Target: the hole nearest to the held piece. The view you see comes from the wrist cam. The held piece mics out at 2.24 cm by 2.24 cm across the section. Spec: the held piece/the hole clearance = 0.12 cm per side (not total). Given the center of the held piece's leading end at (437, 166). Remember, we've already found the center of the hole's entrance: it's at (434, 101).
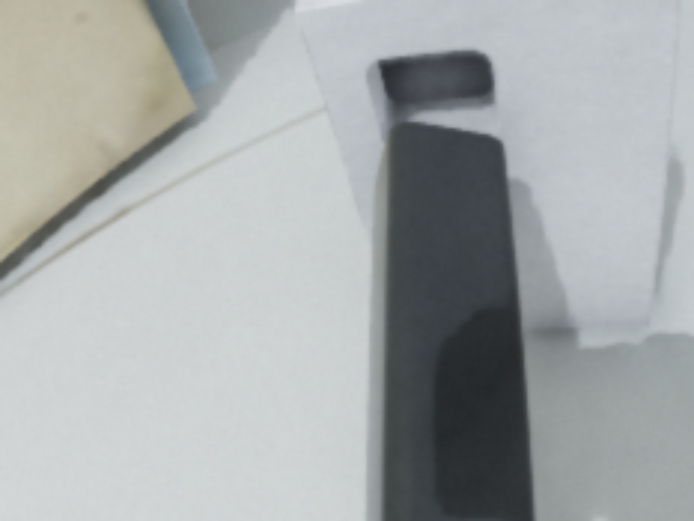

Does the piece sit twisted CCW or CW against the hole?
It sits twisted 21° CW.
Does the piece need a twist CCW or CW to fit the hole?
It needs a 21° twist CCW.
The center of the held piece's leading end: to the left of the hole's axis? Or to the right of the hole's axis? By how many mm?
1 mm right
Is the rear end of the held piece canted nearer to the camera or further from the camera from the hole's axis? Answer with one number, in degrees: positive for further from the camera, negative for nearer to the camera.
+4
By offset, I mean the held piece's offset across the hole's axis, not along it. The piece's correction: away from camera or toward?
Toward the camera.
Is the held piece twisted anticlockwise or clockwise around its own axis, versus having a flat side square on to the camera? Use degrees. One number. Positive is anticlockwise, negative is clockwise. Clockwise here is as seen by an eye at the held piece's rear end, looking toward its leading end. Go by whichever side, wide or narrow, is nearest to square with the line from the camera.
-15
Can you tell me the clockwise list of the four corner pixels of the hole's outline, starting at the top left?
(361, 62), (490, 47), (501, 142), (385, 153)
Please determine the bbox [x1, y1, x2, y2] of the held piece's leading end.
[370, 116, 509, 212]
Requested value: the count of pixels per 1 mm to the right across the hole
5.0
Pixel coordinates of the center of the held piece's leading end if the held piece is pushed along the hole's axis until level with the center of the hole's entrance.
(437, 125)
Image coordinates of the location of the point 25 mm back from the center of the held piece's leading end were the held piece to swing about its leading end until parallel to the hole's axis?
(437, 247)
